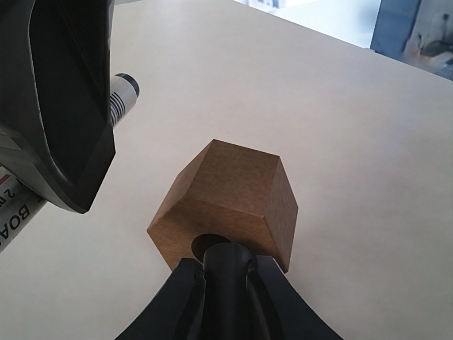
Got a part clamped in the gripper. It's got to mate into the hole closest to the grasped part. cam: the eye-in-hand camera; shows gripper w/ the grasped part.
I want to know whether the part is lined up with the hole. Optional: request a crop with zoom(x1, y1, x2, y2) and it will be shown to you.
zoom(150, 130, 360, 340)
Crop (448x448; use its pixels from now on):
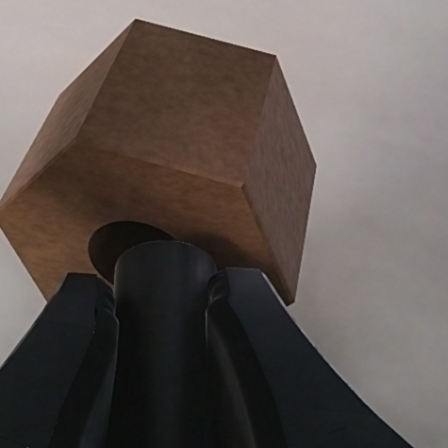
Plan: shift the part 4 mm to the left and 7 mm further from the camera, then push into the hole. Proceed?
Not yet. Swing the part's back end 15 deg to the left and 5 deg nearer to the camera, pivoting on its leading end. Then make that move, and guide it straight in.
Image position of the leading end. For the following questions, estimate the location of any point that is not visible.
(165, 268)
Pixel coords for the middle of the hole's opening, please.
(139, 260)
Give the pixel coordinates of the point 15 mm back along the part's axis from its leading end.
(164, 367)
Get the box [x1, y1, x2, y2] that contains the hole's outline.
[87, 220, 192, 297]
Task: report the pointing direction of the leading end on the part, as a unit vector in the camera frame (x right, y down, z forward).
[0.01, -0.70, 0.71]
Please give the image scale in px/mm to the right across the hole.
6.5
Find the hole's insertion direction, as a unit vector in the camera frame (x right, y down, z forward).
[0.24, -0.59, 0.77]
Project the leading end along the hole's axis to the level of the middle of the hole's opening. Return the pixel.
(175, 238)
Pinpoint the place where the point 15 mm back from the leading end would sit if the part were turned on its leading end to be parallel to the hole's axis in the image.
(138, 355)
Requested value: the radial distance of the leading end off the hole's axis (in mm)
8
